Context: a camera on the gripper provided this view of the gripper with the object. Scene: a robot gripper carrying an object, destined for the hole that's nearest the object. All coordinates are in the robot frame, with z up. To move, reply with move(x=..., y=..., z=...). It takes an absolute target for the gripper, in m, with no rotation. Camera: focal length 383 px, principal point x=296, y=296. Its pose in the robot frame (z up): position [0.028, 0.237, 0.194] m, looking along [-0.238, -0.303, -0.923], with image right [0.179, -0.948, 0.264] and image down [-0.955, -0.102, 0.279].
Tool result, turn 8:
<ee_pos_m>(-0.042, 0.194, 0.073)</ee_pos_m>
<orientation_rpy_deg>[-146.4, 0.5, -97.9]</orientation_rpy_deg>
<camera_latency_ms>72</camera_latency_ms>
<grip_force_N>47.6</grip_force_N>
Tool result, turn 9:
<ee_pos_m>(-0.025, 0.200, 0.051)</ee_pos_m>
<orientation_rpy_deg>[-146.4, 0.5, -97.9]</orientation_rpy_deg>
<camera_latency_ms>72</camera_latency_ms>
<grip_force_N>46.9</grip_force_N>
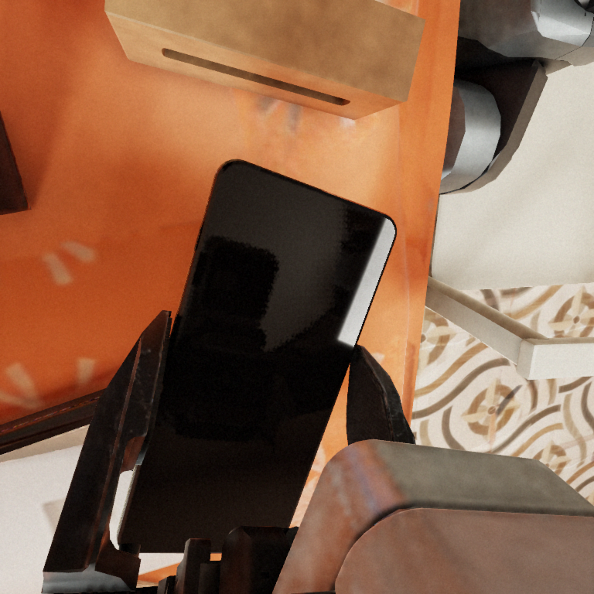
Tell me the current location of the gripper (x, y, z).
(-0.025, 0.200, 0.051)
